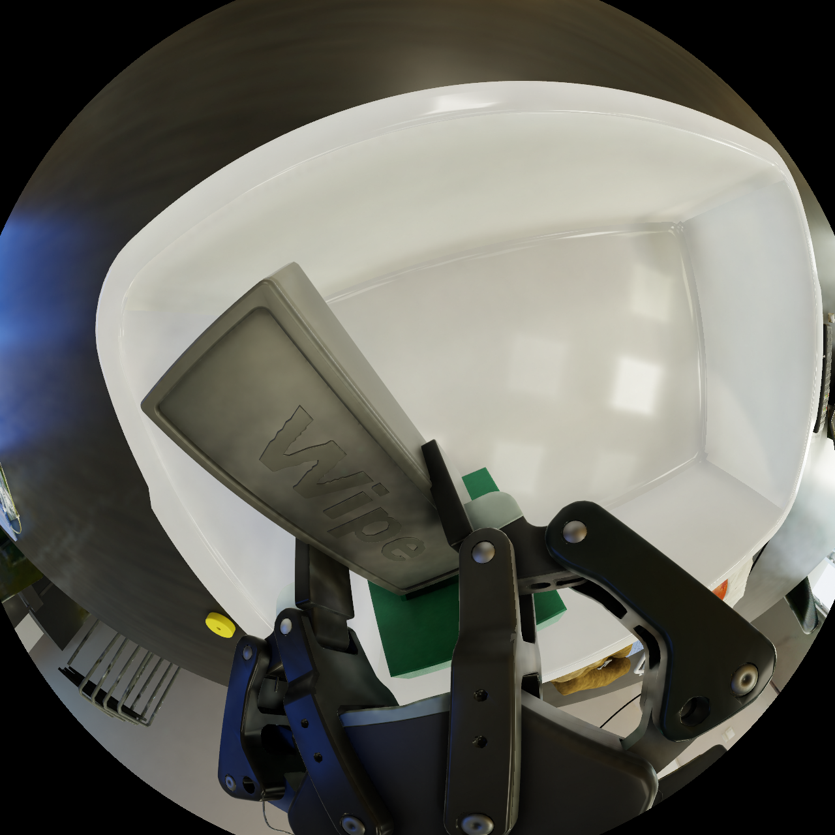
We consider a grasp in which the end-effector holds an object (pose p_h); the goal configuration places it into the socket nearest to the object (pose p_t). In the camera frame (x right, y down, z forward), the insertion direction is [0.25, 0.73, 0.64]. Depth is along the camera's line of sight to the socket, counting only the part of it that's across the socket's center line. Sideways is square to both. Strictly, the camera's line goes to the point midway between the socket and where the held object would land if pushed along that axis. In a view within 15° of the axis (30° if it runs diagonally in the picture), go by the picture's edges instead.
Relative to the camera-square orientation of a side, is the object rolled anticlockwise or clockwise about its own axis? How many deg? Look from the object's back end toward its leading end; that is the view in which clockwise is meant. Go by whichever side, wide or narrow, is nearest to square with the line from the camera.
Clockwise, 30.2 deg

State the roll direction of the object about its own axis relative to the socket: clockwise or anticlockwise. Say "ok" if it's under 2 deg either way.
Clockwise

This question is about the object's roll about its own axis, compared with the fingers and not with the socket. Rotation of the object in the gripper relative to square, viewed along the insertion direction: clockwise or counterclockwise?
Clockwise

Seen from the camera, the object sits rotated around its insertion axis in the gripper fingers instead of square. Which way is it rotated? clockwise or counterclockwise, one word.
clockwise

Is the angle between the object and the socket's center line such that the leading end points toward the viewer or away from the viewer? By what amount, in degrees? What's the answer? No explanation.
Toward, 5.2 deg
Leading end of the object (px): x=437, y=551
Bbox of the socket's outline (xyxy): [386, 512, 501, 602]
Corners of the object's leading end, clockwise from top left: x=391, y=543, x=474, y=505, x=494, y=558, x=399, y=596
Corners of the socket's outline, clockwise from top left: x=386, y=546, x=475, y=512, x=501, y=564, x=401, y=602
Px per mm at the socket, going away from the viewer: 1.8
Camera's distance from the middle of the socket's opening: 15.4 cm
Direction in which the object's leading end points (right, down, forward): [0.47, 0.67, 0.58]
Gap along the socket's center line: 6.6 mm
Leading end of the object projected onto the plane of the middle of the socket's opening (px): x=440, y=557
